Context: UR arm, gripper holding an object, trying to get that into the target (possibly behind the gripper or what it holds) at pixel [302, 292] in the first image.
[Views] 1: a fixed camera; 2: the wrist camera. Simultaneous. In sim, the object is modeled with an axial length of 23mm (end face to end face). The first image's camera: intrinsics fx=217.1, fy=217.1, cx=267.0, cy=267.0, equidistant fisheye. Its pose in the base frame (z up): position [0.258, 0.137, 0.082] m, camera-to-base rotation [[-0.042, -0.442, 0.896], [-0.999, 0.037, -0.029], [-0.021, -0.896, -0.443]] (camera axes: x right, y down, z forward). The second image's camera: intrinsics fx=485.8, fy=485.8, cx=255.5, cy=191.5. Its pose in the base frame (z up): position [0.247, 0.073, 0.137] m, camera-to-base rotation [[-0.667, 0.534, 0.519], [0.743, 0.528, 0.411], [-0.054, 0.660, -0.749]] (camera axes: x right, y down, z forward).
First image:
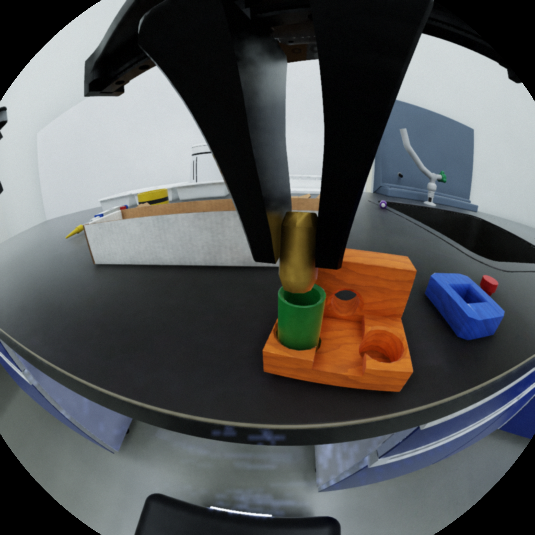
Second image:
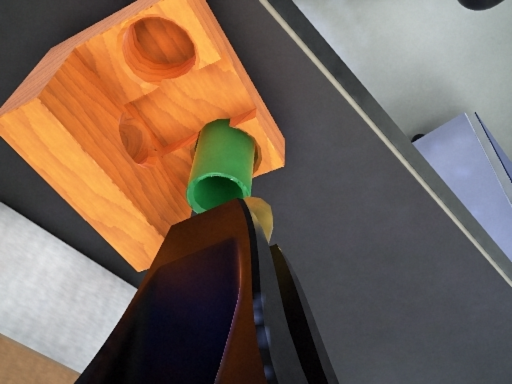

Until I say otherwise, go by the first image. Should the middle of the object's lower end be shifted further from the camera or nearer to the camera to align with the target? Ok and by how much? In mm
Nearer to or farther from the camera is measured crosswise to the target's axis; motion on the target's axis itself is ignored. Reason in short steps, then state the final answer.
The first image: leading end at x=296, y=289, target at x=302, y=292
The second image: leading end at x=255, y=207, target at x=217, y=198
Let g be the gap along the axis, d the offset away from the first image's camera, and s the offset to the right in the first image
s ≈ -2.0 mm
In the first image it looks 1.0 mm out along the axis: 0.84 g + 0.54 d + 0.01 s = 1.0
In the second image it looks 9.8 mm across the axis (right is positive): -0.69 d - 0.72 s = 9.8
Solving: g = 9.0 mm, d = -12.1 mm
Answer: Further, 12.1 mm

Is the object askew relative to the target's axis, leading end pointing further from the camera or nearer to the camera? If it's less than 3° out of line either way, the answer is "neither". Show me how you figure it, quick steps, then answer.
Leading end at x=296, y=289
20 mm back along its center line: x=300, y=222
If it were straight, that would be at x=299, y=224
The difference has a component of 4.0 px further from the camera
At about 0.91 px/mm, that's 4.0 / 0.91 = 4.4 mm
Its rear end leans asin(4.4 / 20) = 13° that way, so its leading end points nearer to the camera
Answer: Nearer
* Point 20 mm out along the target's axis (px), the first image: x=305, y=241
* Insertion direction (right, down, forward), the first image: [0.02, 0.90, 0.44]
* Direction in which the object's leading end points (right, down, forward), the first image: [-0.03, 0.97, 0.24]
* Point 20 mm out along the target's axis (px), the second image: x=208, y=252
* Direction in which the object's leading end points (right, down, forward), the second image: [0.24, -0.72, 0.65]
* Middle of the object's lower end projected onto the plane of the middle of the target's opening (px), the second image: x=257, y=184
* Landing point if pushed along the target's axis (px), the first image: x=295, y=312

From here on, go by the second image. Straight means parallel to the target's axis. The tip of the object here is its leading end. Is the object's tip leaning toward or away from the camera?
It's leaning toward the camera.

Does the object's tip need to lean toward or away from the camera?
It needs to lean away from the camera.
